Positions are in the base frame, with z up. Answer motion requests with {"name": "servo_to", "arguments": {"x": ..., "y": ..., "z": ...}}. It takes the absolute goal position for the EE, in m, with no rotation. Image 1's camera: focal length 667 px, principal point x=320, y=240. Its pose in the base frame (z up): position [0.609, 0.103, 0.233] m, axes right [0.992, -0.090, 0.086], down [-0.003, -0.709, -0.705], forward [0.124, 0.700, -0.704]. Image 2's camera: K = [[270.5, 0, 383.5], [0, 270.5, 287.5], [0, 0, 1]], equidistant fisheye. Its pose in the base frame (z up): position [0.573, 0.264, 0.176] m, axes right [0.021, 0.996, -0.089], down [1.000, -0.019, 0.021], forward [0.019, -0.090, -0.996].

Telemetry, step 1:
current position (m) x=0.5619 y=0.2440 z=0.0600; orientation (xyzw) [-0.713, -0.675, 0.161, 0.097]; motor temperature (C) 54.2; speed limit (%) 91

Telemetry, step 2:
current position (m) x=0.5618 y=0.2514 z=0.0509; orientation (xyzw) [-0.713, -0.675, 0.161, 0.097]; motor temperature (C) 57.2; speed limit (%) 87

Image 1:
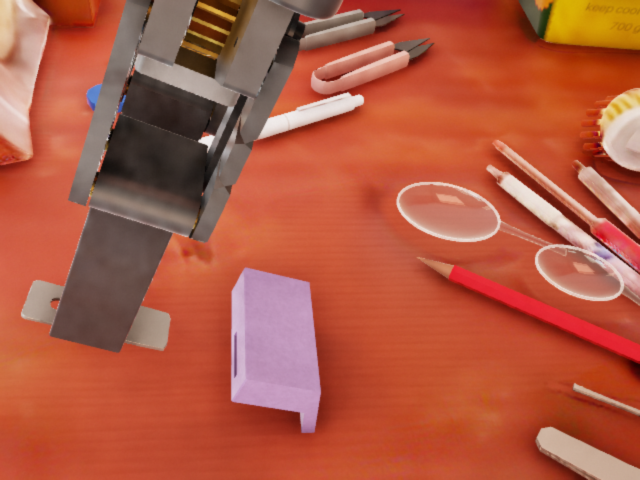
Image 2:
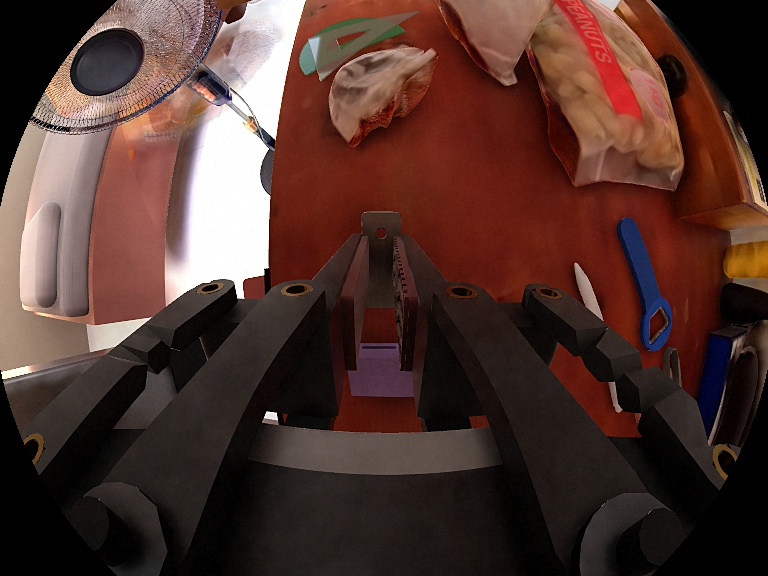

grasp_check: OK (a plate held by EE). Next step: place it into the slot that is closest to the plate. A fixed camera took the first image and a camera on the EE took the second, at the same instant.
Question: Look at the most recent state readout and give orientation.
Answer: [-0.713, -0.675, 0.161, 0.097]

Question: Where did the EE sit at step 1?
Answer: x=0.5619 y=0.2440 z=0.0600
